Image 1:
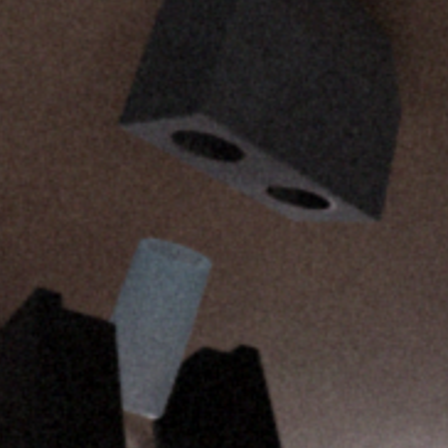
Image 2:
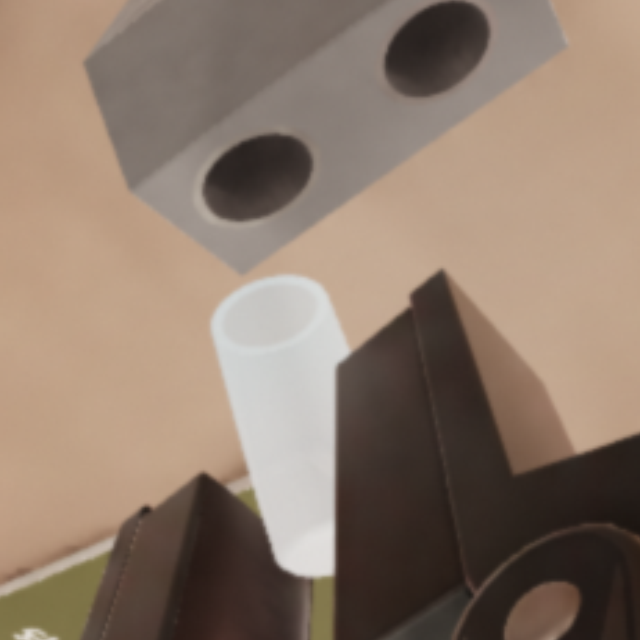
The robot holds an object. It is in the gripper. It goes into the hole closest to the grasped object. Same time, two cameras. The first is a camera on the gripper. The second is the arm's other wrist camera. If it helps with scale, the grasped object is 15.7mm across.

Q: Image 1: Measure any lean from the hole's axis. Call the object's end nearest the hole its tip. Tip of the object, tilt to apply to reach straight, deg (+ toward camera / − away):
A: 6°
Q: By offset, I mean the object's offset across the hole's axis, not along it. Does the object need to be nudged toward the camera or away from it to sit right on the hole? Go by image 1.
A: Away from it
